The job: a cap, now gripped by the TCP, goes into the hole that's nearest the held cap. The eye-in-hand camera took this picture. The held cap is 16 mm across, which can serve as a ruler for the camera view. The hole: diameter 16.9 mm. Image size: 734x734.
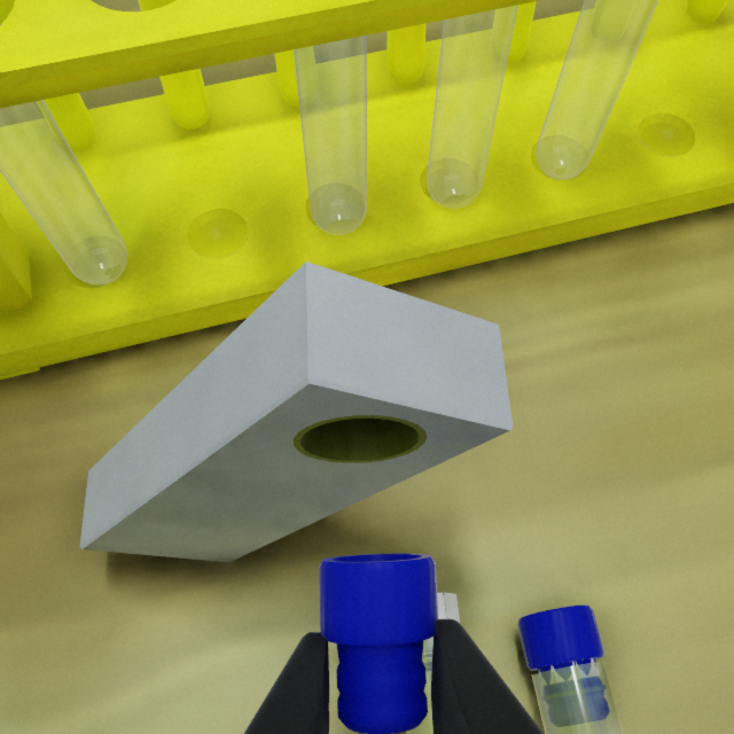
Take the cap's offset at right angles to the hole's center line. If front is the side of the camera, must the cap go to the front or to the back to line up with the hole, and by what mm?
To the front, 3.1 mm.
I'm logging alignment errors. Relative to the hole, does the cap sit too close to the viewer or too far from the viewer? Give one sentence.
It sits too far from the viewer.
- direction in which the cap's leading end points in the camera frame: [-0.04, -0.99, 0.17]
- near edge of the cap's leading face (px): [377, 562]
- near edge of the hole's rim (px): [358, 418]
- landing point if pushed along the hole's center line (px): [371, 448]
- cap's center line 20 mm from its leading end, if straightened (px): [384, 717]
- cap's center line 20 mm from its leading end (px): [382, 711]
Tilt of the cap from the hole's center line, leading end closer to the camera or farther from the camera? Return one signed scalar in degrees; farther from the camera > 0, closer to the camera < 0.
-16
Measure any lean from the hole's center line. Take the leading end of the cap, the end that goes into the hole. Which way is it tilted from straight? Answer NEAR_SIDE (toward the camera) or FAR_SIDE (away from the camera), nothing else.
NEAR_SIDE
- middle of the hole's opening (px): [360, 441]
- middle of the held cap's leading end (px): [376, 557]
